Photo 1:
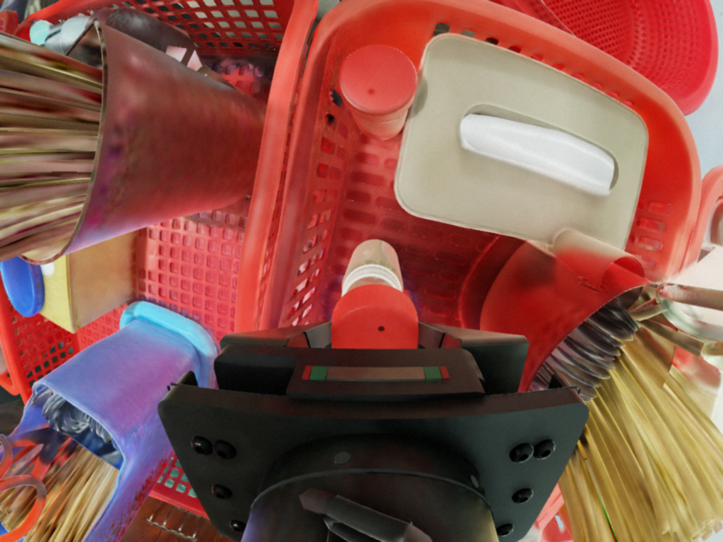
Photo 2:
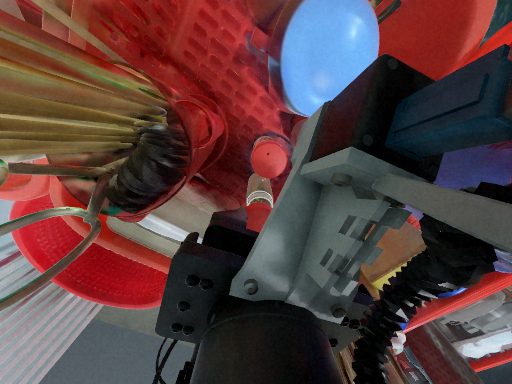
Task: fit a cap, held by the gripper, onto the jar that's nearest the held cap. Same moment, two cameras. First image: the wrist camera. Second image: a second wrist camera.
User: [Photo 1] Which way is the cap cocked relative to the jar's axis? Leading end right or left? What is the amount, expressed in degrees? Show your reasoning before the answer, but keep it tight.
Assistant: Leading end at (374, 320)
10 mm back along its center line: (374, 333)
If it were straight, that would be at (374, 329)
The difference has a component of 0.6 px right
At about 2.11 px/mm, that's 0.6 / 2.11 = 0.3 mm
Its back end leans asin(0.3 / 10) = 2° that way, so its leading end points left
Answer: left, 2 degrees
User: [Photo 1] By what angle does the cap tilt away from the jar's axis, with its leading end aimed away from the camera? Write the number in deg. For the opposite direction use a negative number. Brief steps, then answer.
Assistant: If it were straight, the cap would be seen about 24° from end-on
It's seen about 36° from end-on
Its back end leans 36 - 24 = 12° away from the camera, so its leading end points toward the camera
Answer: -12
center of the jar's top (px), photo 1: (371, 302)
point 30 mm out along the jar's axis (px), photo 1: (369, 324)
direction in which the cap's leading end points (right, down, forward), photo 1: [0.04, -0.46, 0.89]
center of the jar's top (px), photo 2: (260, 208)
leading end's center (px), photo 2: (258, 220)
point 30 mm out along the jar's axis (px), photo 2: (260, 222)
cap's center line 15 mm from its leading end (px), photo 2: (259, 226)
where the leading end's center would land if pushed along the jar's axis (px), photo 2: (258, 208)
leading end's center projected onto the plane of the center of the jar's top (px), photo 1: (375, 302)
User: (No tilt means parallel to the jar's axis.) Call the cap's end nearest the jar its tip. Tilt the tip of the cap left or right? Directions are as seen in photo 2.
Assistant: Right
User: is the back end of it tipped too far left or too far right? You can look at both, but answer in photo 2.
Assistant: right
